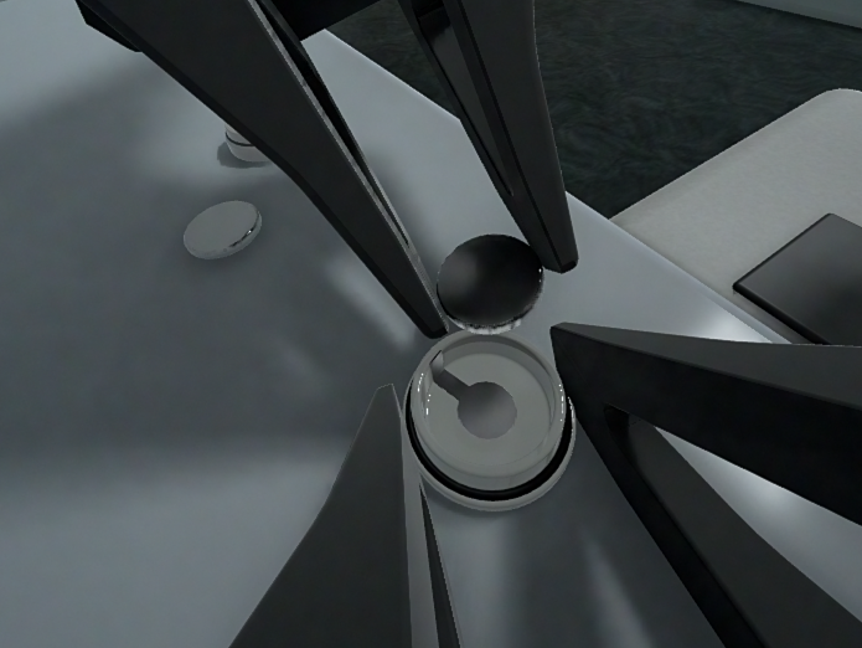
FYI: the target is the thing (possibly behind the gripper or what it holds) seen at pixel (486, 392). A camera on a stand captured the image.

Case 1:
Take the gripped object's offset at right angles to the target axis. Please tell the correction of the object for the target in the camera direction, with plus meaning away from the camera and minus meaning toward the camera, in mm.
-18.8 mm

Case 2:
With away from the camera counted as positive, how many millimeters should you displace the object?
-18.8 mm

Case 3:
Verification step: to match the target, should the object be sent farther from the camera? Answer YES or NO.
NO

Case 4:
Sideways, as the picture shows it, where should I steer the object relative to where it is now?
Further left

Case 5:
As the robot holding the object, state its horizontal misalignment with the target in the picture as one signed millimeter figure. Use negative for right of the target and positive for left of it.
-1.4 mm

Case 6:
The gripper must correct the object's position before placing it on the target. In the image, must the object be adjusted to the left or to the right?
To the left

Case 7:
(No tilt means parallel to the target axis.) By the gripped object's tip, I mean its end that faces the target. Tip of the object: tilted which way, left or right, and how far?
12° to the right

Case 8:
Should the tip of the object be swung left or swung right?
It should be swung left.

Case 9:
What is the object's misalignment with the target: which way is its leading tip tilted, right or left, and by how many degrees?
Right, 12 degrees

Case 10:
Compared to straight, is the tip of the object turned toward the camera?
No

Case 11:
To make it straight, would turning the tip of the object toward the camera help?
Yes

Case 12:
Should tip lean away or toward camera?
toward
